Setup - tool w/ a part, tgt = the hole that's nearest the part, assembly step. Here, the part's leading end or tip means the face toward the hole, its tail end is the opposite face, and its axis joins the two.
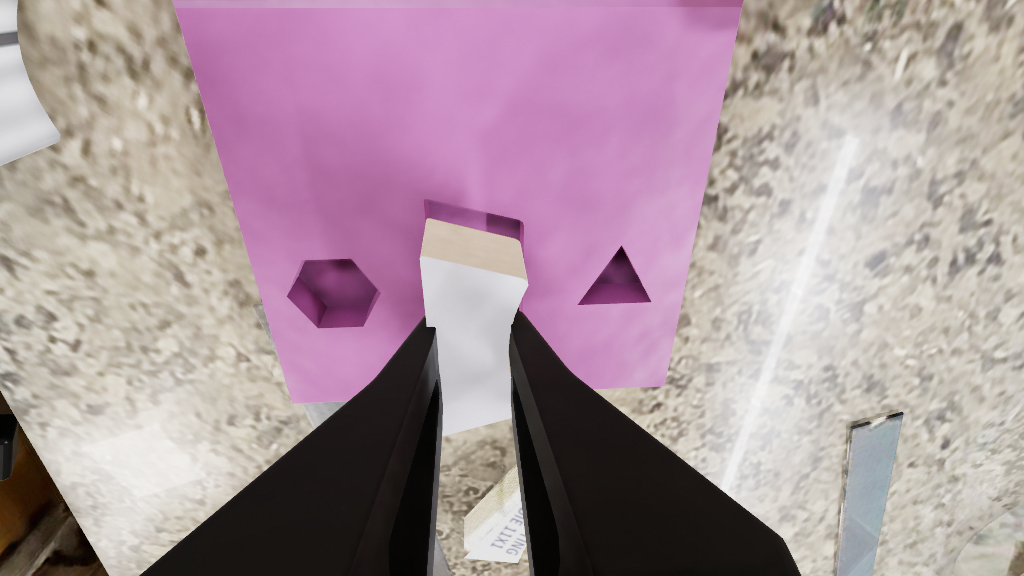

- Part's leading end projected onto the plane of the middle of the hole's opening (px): (476, 282)
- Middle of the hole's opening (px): (477, 289)
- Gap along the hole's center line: 12 mm

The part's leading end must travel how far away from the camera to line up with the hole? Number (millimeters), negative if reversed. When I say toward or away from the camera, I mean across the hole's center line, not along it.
+2

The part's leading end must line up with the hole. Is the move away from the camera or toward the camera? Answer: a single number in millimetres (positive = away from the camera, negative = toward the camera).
+2
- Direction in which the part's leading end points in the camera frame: [-0.07, -0.52, 0.85]

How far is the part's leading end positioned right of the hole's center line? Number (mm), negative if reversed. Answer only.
0

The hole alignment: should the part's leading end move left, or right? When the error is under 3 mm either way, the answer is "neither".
neither
